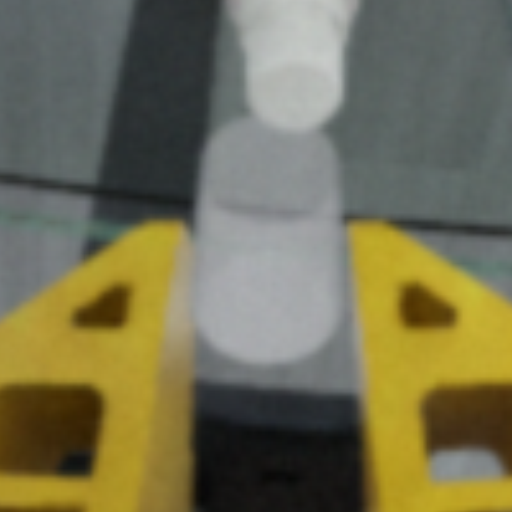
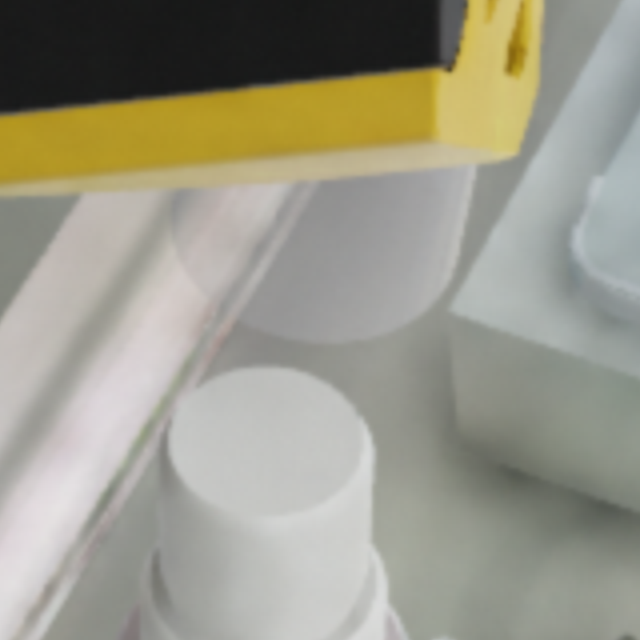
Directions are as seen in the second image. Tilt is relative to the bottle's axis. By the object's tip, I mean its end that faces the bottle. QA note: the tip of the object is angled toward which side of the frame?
Left

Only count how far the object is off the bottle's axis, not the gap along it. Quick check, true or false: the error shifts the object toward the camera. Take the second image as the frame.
False

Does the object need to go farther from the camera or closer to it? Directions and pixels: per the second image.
Closer to the camera, by 2.2 mm.

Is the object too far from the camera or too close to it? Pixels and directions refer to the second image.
Too far from the camera, by 2.2 mm.

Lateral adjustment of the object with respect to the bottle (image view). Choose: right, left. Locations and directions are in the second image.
Left

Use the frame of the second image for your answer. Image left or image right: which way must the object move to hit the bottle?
Image left
